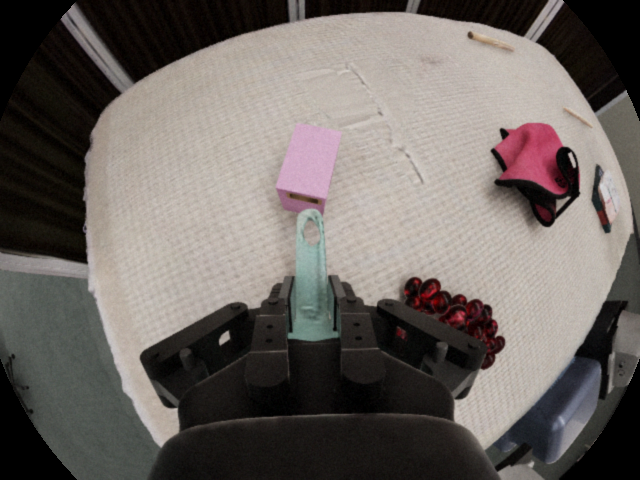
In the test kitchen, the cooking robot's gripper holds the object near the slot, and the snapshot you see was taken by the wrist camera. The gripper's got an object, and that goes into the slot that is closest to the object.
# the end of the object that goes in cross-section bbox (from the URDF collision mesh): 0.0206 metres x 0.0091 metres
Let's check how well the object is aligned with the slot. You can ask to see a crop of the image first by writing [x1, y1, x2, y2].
[230, 170, 370, 310]
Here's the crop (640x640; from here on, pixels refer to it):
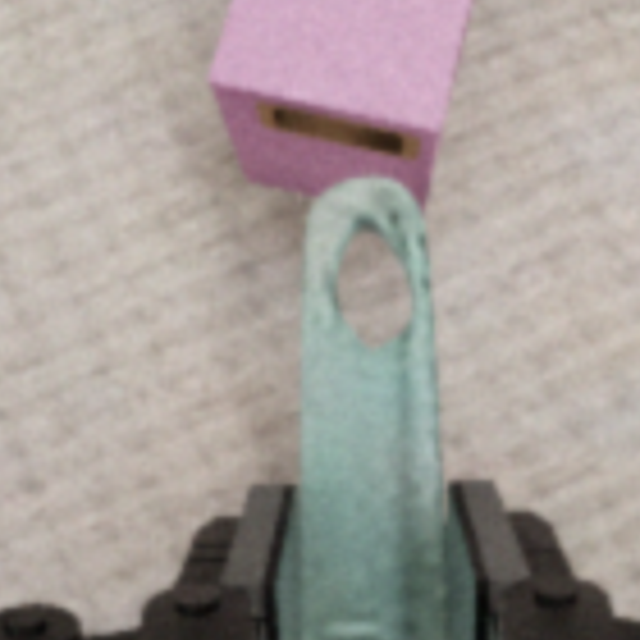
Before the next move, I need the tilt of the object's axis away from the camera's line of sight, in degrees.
74°
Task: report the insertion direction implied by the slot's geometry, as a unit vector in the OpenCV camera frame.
[0.22, -0.96, 0.17]
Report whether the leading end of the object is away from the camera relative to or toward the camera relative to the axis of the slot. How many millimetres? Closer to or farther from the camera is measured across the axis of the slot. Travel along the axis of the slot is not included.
Can't tell exactly from this view: somewhere between 11.0 mm toward and 0.0 mm. I'd look again from closer, or from another side.
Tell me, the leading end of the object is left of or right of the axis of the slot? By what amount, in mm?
Right, 6.3 mm
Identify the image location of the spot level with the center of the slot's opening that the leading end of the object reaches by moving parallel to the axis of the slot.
(378, 133)
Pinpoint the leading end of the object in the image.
(366, 182)
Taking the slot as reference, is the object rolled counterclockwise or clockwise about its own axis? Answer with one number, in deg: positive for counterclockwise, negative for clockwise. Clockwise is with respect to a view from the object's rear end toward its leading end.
0
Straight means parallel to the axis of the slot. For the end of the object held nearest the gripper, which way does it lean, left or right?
right
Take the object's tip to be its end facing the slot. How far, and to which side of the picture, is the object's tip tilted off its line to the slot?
15° to the left
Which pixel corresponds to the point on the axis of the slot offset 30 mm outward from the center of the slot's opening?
(292, 309)
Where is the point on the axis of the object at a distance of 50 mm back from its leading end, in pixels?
(374, 506)
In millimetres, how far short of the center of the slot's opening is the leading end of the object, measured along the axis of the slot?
8.3 mm
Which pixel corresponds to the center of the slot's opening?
(338, 131)
